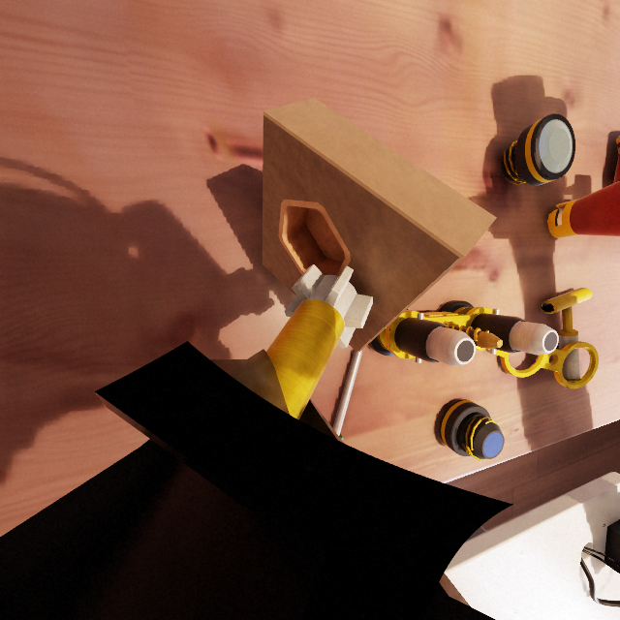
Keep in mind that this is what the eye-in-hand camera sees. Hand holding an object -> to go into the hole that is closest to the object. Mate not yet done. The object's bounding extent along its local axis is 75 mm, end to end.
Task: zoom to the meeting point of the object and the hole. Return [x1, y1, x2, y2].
[190, 90, 470, 370]
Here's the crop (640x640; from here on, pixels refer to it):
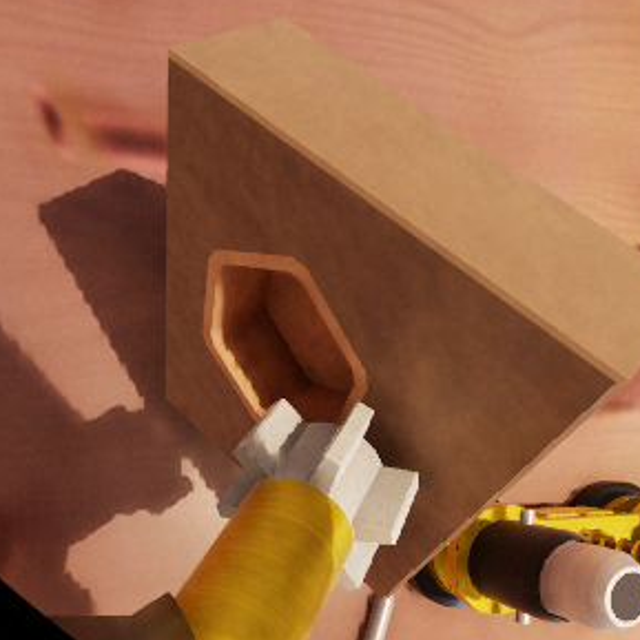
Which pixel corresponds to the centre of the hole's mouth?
(275, 357)
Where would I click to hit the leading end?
(332, 466)
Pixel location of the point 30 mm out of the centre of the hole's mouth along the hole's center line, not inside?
(162, 433)
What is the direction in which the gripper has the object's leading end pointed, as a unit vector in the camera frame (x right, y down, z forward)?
[0.42, -0.62, 0.66]
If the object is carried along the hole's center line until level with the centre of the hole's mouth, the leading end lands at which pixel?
(356, 446)
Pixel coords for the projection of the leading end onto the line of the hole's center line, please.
(249, 374)
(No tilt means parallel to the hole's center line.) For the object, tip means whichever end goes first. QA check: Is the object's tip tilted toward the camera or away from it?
The tip is tilted 17° away from the camera.
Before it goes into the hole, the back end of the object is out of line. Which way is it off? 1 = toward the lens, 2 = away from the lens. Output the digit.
1
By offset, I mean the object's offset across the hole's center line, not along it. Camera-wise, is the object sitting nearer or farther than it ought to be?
nearer
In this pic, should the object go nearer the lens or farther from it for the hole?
Farther
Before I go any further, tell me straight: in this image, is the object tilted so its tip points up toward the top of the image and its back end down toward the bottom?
Yes
